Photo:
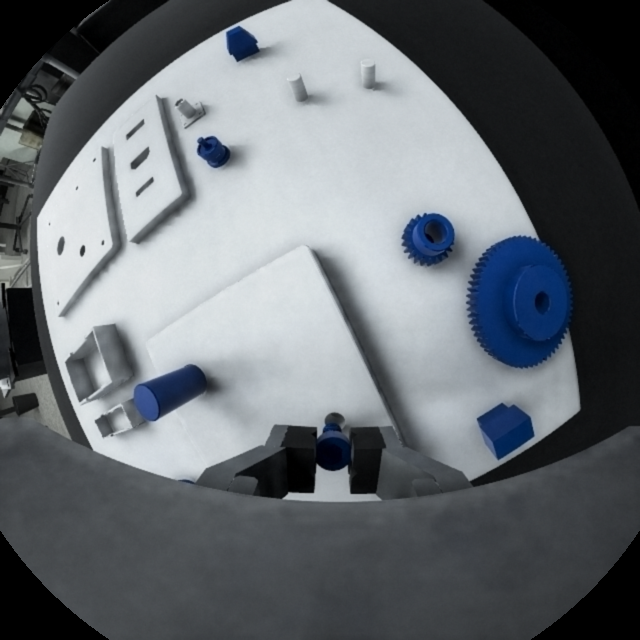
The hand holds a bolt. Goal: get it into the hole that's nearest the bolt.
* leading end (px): (332, 431)
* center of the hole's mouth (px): (335, 421)
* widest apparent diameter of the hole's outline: 20 px
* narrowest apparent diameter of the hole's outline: 18 px
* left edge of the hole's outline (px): (325, 419)
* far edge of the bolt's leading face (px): (329, 439)
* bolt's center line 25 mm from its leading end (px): (332, 451)
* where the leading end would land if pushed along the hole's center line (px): (333, 426)

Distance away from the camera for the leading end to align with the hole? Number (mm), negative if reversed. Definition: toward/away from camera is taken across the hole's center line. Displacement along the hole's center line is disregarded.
-2.5

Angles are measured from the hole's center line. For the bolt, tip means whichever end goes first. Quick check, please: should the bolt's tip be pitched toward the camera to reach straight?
Yes

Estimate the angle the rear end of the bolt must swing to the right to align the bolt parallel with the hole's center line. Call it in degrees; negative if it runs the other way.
-4.7

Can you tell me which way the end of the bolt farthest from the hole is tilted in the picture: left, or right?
Right
